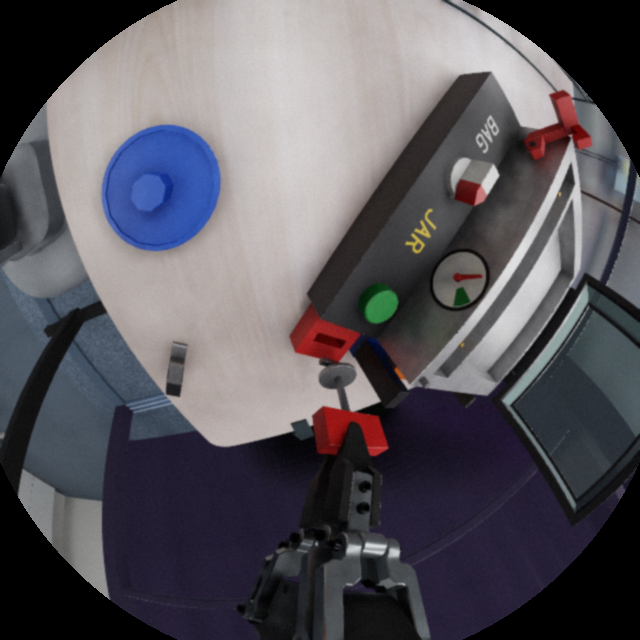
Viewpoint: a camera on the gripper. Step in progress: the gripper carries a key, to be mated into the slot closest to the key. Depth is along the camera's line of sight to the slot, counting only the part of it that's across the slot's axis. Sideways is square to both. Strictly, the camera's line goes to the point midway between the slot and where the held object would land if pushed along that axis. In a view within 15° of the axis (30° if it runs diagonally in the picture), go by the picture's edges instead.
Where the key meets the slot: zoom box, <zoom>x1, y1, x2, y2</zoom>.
<zoom>290, 270, 440, 420</zoom>
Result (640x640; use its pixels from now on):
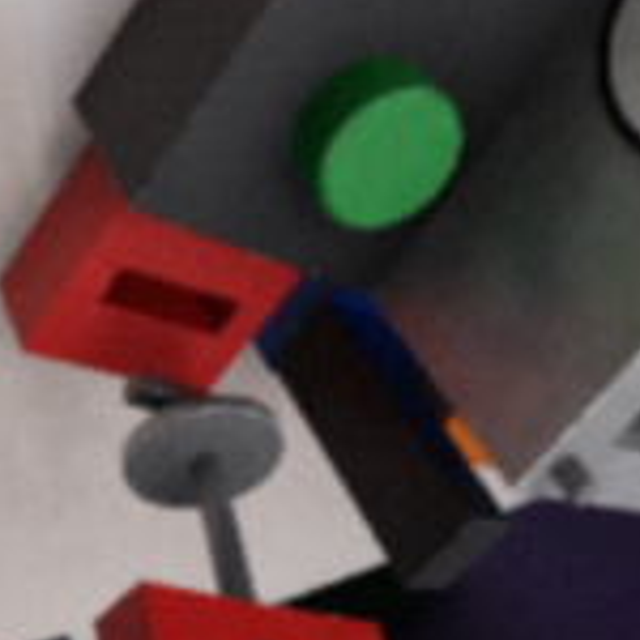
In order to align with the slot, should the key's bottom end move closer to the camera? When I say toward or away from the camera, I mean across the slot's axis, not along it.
yes
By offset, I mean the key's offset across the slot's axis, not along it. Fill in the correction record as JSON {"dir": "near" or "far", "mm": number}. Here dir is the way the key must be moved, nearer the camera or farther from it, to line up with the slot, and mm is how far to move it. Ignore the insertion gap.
{"dir": "near", "mm": 5.0}
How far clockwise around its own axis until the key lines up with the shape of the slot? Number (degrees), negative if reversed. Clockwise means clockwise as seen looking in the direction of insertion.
0.8
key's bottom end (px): [187, 391]
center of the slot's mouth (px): [173, 304]
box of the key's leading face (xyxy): [121, 363, 249, 417]
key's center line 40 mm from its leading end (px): [238, 597]
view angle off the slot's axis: 46.8°
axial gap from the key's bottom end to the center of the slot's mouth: 14.7 mm
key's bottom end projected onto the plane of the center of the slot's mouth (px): [158, 333]
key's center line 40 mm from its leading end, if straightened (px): [285, 583]
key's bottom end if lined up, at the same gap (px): [204, 361]
